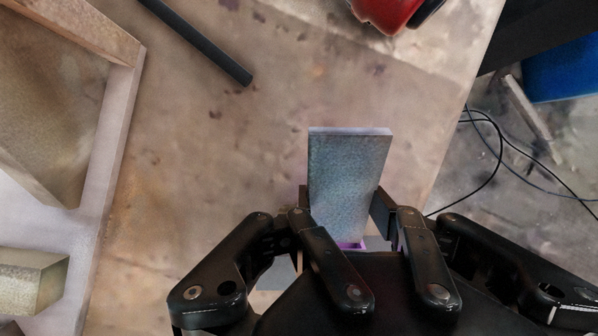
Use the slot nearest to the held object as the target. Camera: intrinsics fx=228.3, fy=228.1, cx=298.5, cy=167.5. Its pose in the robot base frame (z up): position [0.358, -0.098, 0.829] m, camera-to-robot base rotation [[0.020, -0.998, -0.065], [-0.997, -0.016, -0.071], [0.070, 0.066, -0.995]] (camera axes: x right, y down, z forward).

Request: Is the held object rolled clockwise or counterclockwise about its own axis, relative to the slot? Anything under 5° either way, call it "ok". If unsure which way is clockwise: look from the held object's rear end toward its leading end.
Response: ok

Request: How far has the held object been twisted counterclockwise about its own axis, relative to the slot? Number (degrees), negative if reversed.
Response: -2

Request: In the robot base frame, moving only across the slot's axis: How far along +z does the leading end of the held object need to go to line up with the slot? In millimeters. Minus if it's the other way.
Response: -0.1

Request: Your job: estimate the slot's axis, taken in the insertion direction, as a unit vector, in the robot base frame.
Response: [-0.91, 0.00, -0.41]

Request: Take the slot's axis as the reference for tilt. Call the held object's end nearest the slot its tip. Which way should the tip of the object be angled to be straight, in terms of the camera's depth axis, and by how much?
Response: Toward the camera, 13°

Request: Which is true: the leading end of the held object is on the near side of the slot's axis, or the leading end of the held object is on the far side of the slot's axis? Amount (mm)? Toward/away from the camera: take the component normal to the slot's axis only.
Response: 0.2 mm to the near side

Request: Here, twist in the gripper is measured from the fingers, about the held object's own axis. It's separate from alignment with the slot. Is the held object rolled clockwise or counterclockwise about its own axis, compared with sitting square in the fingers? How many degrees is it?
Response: 0°

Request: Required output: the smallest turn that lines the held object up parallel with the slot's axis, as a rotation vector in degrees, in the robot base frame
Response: [1, 12, -3]

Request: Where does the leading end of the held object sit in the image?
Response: (332, 238)

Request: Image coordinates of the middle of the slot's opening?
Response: (332, 243)

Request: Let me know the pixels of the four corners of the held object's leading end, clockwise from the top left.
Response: (305, 234), (359, 234), (361, 243), (305, 243)

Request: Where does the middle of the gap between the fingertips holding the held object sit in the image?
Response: (338, 196)

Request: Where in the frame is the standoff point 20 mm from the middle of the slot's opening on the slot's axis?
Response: (335, 226)

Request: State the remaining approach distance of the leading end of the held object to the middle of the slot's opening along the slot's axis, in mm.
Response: 6.0 mm

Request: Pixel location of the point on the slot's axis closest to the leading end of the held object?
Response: (333, 238)

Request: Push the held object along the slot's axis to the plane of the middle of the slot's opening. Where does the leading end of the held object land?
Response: (332, 243)

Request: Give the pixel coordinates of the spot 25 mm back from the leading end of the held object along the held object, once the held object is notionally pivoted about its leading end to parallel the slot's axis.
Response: (336, 216)
